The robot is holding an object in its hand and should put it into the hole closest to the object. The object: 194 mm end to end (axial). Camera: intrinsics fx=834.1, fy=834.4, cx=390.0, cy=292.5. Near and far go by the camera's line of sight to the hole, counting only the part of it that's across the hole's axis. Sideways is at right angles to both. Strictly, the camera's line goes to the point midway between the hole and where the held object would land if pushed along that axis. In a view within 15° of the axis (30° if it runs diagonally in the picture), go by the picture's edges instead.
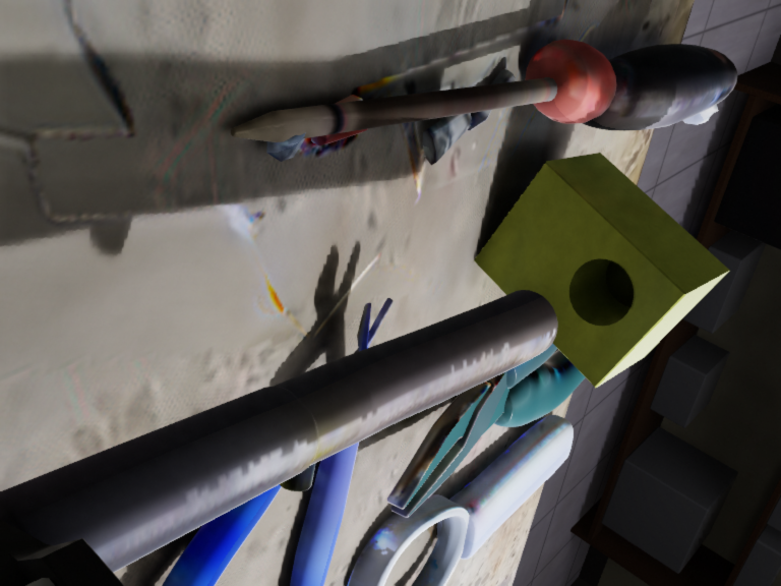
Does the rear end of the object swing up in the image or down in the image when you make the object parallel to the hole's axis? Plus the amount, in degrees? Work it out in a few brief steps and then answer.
Leading end at (527, 322)
50 mm back along its center line: (409, 376)
If it were straight, that would be at (410, 373)
The difference has a component of 1.7 px down in the image
At about 4.63 px/mm, that's 1.7 / 4.63 = 0.4 mm
Its rear end leans asin(0.4 / 50) = 0° that way
Answer: 0 degrees
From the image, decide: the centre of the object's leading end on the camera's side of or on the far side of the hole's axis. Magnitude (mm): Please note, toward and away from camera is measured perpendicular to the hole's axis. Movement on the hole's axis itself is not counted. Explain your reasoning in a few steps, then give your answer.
Leading end at (527, 322), hole at (600, 292)
Gap along the axis ≈ 33.6 mm
Pushed straight in, it lands at (586, 296)
Its miss has a component of 14.6 px away from the camera
Scale that way ≈ 3.1 px/mm
Offset = 14.6 / 3.1 = 4.7 mm
Answer: 4.7 mm to the far side
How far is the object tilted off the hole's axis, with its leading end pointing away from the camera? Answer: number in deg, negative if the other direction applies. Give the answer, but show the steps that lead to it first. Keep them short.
If it were straight, the object would be seen about 33° from end-on
It's seen about 34° from end-on
Its rear end leans 34 - 33 = 1° away from the camera, so its leading end points towards the camera
Answer: -1
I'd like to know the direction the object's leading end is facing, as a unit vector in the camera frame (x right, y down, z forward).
[0.64, -0.21, 0.74]
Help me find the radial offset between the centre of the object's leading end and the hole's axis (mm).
4.7
